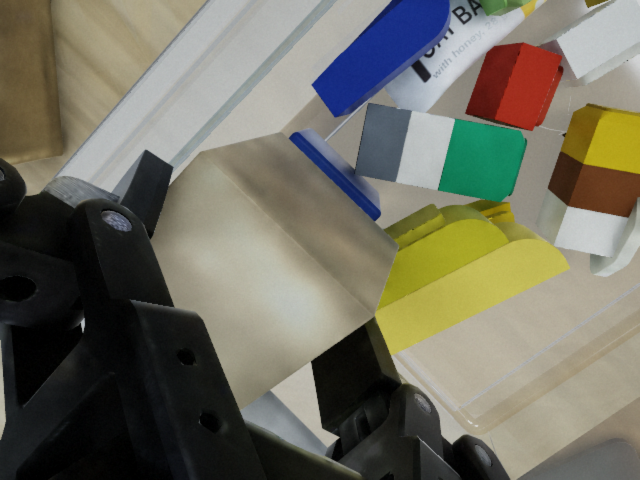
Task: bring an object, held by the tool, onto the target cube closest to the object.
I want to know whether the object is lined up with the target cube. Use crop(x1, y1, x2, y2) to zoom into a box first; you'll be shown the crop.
crop(50, 0, 440, 390)
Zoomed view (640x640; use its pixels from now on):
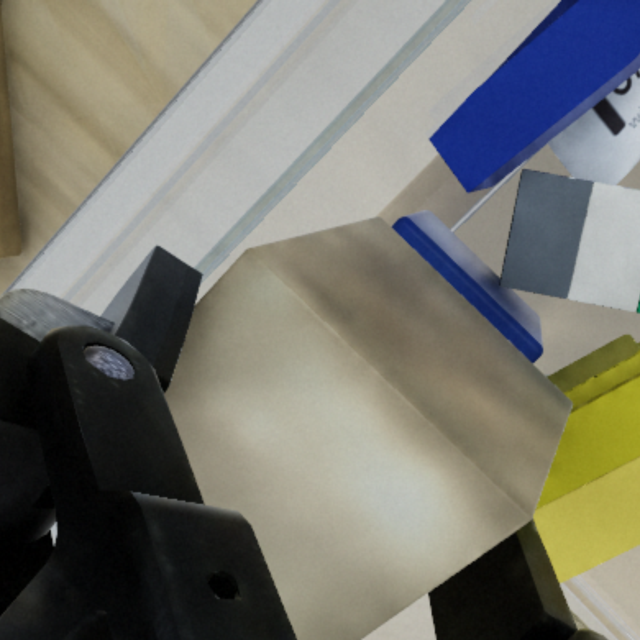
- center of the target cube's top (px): (408, 353)
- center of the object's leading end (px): (380, 394)
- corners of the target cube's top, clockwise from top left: (402, 214), (546, 352), (414, 481), (276, 355)
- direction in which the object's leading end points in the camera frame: [0.25, -0.32, 0.91]
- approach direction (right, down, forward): [0.10, -0.26, 0.96]
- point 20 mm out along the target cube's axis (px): (397, 371)
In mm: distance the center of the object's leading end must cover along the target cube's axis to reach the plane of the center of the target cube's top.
Unclear when looking along the axis: probably 32 to 54 mm. A side view would settle it.
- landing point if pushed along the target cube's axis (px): (413, 346)
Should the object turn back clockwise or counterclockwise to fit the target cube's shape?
counterclockwise
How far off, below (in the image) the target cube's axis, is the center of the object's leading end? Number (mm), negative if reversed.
-2
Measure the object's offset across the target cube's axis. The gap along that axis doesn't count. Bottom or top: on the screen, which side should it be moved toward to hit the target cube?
bottom
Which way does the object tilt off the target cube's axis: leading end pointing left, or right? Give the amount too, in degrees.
right, 8.9°
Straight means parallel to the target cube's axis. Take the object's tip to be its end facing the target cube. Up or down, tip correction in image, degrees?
Down 4.4°
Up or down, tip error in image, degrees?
Up 4.4°
